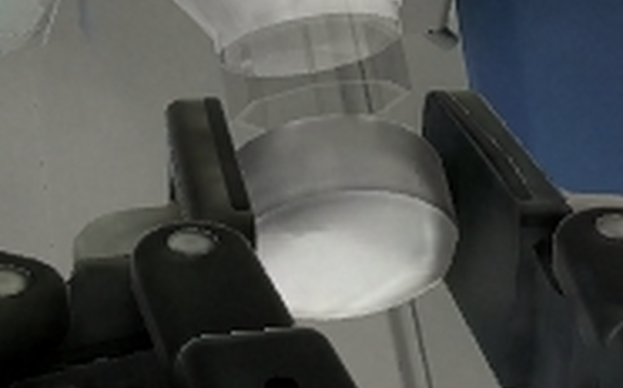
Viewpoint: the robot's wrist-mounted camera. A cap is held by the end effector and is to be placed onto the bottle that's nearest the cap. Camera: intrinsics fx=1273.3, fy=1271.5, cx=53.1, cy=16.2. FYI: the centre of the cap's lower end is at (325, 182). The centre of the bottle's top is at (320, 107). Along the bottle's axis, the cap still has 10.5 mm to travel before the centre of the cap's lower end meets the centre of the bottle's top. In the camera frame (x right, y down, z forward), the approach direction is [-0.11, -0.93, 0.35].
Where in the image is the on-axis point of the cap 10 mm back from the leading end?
(338, 247)

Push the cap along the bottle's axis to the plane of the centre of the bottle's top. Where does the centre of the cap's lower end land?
(310, 105)

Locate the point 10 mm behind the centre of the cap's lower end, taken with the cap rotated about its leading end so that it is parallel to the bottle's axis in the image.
(339, 259)

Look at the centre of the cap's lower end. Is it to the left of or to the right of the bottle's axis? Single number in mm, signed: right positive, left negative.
-1.2

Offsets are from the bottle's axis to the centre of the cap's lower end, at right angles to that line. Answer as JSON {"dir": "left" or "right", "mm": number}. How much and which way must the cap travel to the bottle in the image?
{"dir": "right", "mm": 1.2}

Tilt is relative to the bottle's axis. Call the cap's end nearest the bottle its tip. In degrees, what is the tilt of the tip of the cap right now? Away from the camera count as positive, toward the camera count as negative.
+23°

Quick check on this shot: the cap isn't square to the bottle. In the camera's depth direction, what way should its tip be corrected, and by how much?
Toward the camera, 23°
